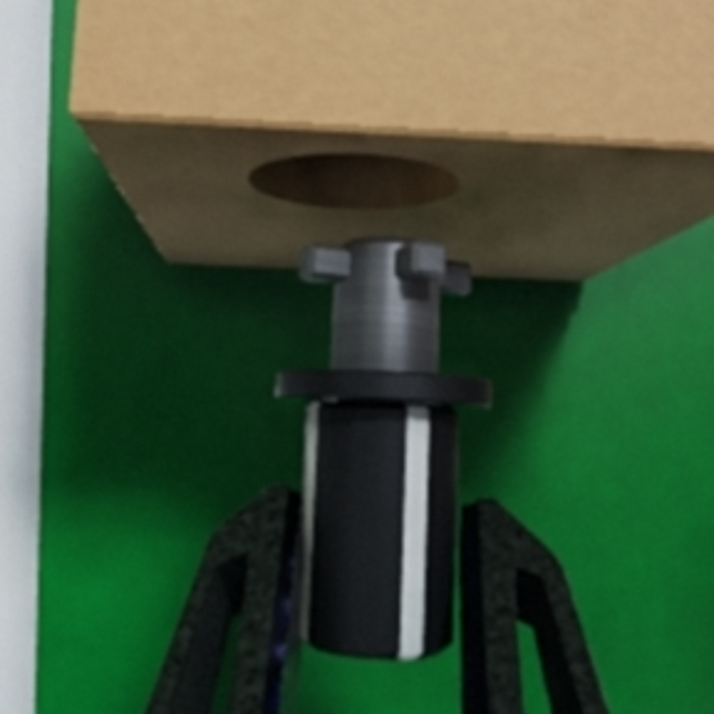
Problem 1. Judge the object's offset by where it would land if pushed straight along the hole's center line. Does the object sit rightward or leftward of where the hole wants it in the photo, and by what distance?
Rightward, 4.2 mm

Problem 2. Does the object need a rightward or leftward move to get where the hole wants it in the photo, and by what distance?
Leftward, 4.2 mm
